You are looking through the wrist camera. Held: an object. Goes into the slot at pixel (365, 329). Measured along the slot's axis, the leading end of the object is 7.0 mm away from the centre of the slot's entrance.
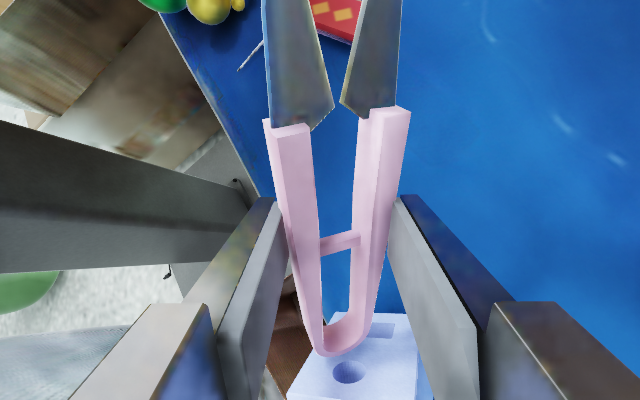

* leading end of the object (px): (337, 341)
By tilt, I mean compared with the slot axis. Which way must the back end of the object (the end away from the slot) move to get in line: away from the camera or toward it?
Away from the camera
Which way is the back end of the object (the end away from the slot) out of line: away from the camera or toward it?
Toward it
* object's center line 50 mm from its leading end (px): (336, 223)
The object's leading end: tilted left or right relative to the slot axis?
left
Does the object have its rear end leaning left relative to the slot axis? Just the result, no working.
no
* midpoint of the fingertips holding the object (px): (337, 225)
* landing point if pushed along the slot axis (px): (340, 361)
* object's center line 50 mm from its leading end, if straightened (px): (314, 194)
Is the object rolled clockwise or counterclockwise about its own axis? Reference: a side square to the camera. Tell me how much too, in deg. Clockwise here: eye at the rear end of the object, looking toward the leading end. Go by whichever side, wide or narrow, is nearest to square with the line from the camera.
counterclockwise, 23 degrees
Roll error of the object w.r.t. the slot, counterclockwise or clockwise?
counterclockwise
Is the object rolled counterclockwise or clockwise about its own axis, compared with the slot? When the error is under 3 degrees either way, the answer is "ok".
counterclockwise
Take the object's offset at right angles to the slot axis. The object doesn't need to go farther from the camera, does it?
Yes, it does.
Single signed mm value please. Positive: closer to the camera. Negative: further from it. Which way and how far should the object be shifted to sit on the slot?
-17.7
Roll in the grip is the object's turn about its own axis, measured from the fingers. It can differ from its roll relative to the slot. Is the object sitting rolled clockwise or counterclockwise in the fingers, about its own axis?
counterclockwise
